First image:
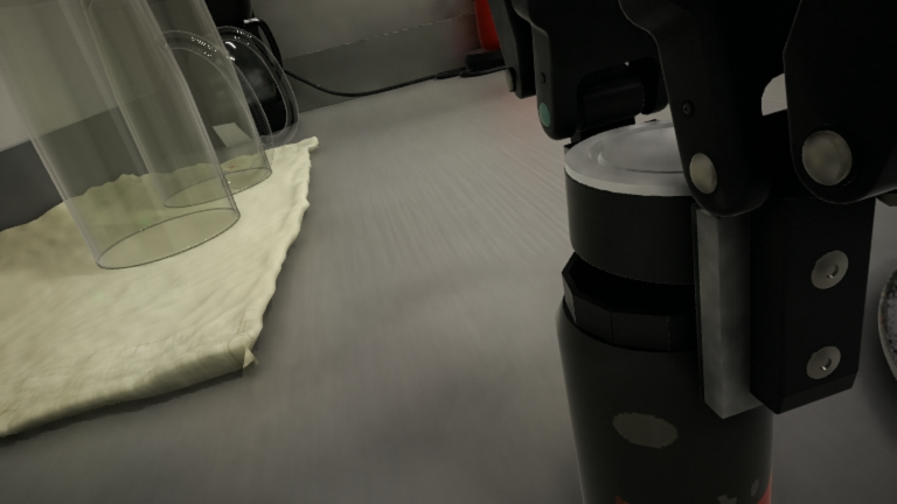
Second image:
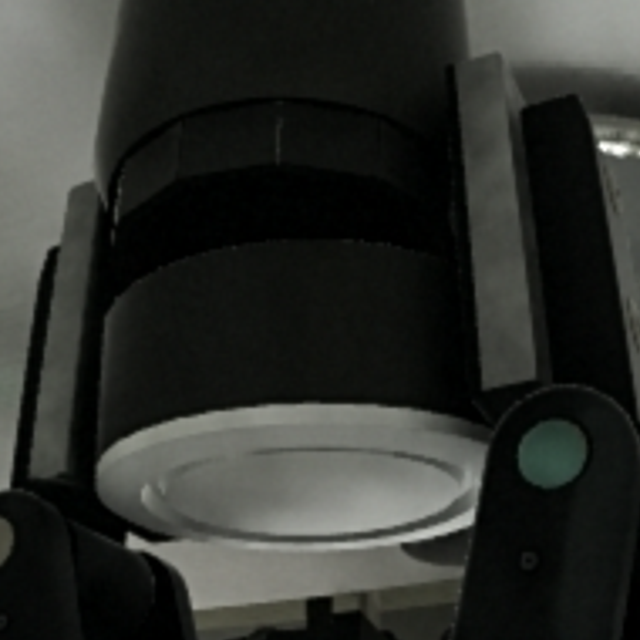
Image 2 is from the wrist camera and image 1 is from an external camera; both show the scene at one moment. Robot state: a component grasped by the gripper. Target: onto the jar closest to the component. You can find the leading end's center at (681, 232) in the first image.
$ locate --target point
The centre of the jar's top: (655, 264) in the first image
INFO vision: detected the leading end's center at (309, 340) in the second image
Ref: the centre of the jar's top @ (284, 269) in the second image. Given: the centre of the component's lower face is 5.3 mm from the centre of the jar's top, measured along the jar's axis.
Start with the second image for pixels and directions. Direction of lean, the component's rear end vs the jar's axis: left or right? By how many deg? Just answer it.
Right, 1°
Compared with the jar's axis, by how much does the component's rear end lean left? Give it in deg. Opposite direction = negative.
-1
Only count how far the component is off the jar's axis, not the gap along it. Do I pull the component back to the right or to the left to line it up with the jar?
left
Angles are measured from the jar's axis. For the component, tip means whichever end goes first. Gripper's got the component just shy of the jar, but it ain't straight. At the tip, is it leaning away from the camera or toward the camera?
Toward
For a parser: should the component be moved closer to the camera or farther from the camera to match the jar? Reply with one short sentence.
It should be moved closer to the camera.
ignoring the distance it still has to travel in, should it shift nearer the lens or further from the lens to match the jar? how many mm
nearer the lens, 5 mm
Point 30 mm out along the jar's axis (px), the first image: (646, 109)
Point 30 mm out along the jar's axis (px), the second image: (280, 563)
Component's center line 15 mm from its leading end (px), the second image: (311, 482)
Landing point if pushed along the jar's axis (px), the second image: (309, 295)
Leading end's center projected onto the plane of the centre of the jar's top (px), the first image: (682, 256)
